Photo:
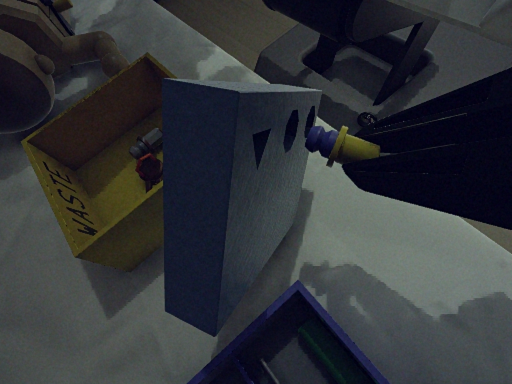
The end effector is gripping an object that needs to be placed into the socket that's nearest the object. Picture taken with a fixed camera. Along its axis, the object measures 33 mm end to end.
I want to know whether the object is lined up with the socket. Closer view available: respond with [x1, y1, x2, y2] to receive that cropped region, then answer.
[260, 50, 410, 200]
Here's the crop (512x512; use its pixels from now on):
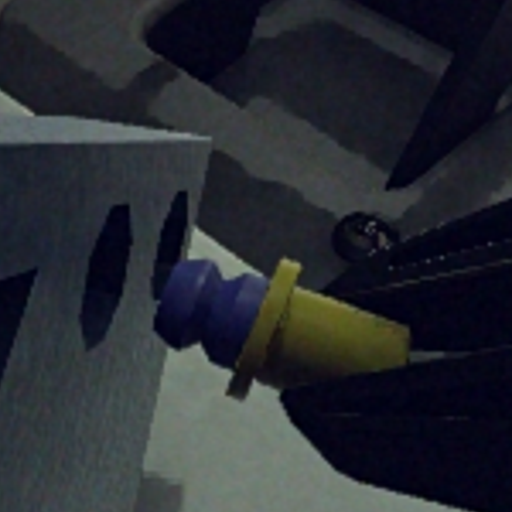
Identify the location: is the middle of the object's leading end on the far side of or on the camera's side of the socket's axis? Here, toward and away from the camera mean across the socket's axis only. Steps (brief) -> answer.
Leading end at (165, 295), socket at (107, 277)
Gap along the axis ≈ 7.2 mm
Pushed straight in, it lands at (118, 285)
Its miss has a component of 12.4 px away from the camera
Scale that way ≈ 1.78 px/mm
Offset = 12.4 / 1.78 = 7.0 mm
Answer: Far side
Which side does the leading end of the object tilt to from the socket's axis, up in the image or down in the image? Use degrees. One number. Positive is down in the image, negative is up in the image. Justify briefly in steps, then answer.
Leading end at (165, 295)
20 mm back along its center line: (300, 344)
If it were straight, that would be at (307, 325)
The difference has a component of 19.5 px down in the image
At about 7.45 px/mm, that's 19.5 / 7.45 = 2.6 mm
Its back end leans asin(2.6 / 20) = 7° that way, so its leading end points up in the image
Answer: -7
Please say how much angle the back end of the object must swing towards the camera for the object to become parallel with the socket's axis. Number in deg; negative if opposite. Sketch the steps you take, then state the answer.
If it were straight, the object would be seen about 79° from end-on
It's seen about 84° from end-on
Its back end leans 84 - 79 = 5° away from the camera, so its leading end points towards the camera
Answer: 5
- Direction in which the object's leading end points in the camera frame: [-0.90, -0.38, 0.20]
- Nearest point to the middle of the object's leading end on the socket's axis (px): (157, 288)
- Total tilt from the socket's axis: 9 degrees
